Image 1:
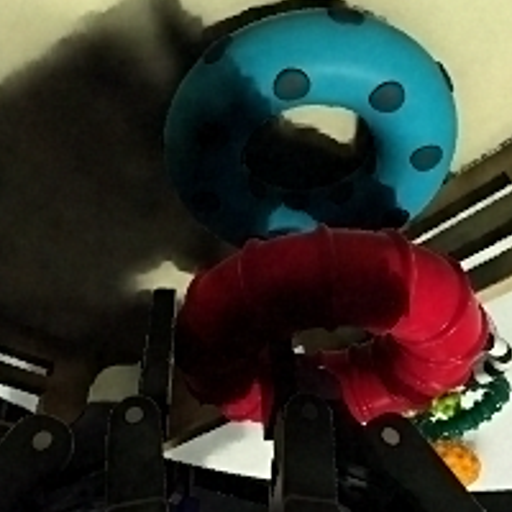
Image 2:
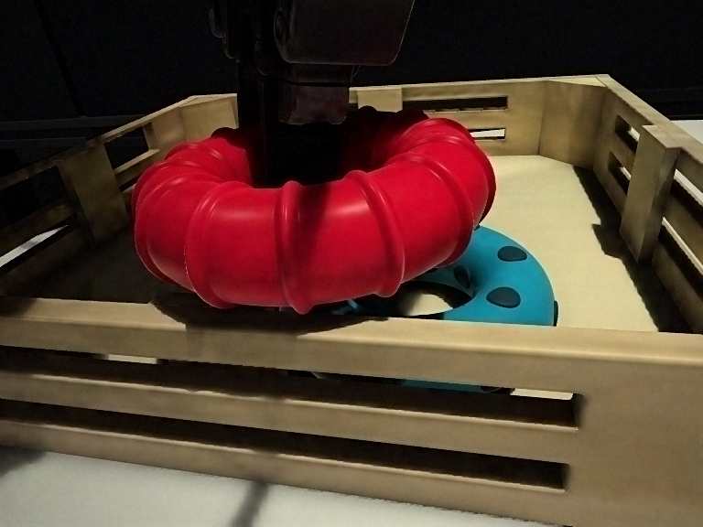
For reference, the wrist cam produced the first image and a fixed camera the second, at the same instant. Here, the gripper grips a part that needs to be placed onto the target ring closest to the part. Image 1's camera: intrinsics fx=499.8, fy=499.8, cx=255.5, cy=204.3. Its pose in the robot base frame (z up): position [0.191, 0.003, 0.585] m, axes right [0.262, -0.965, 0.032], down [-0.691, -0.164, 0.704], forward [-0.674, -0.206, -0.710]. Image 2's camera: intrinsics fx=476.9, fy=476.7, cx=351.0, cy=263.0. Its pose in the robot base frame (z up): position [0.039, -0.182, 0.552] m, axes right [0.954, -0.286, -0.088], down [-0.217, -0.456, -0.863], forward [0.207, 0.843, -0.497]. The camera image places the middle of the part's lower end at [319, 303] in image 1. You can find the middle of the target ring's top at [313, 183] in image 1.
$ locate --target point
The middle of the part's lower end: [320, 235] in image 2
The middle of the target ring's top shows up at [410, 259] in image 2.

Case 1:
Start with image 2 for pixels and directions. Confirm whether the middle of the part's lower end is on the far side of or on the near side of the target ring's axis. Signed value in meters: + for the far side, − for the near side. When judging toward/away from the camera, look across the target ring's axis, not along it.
-0.0200
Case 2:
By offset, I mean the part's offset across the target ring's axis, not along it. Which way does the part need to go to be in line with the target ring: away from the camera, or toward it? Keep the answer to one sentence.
It needs to go away from the camera.
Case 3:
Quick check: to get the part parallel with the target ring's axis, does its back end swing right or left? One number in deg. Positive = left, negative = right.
-0.9
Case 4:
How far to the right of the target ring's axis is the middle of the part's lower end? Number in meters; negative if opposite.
-0.0280
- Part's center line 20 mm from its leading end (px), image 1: [326, 358]
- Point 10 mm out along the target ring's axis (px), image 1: [316, 205]
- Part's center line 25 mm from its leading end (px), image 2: [308, 152]
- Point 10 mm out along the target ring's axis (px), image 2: [409, 234]
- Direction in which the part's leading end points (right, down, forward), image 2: [0.10, 0.86, 0.49]
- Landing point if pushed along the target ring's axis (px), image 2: [329, 297]
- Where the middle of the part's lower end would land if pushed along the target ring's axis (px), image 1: [312, 252]
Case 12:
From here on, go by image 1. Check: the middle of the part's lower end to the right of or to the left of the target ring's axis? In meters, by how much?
Left, 0.0039 m
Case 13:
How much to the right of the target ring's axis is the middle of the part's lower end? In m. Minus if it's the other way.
-0.0039
